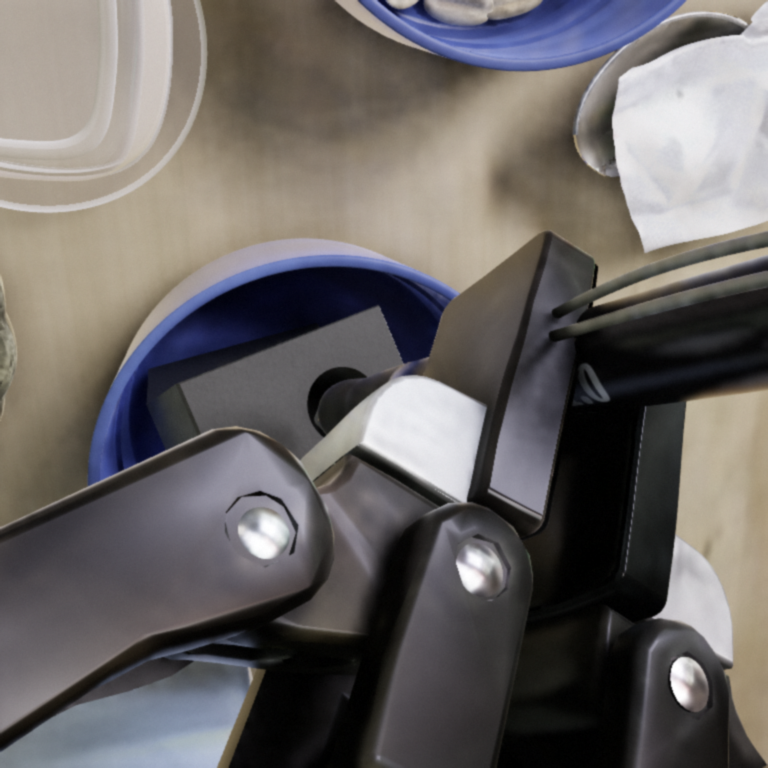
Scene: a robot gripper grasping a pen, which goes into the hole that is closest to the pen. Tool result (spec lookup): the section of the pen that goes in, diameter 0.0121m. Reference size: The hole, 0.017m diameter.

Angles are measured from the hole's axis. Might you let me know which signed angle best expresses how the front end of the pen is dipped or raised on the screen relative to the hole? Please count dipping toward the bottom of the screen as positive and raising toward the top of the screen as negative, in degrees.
-2°
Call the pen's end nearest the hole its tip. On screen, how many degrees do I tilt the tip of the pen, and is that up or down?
2°, down
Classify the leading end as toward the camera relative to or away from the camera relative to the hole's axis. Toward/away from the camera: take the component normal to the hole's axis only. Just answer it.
toward
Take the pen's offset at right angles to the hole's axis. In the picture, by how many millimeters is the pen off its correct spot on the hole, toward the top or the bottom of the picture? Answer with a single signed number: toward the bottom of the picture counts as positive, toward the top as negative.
+1 mm
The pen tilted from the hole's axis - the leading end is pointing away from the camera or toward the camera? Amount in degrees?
1 deg away
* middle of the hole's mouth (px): (344, 405)
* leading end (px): (320, 419)
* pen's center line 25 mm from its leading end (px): (367, 409)
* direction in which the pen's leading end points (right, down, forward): [-0.39, 0.11, 0.91]
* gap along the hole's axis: 0.010 m
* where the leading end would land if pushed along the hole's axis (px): (303, 424)
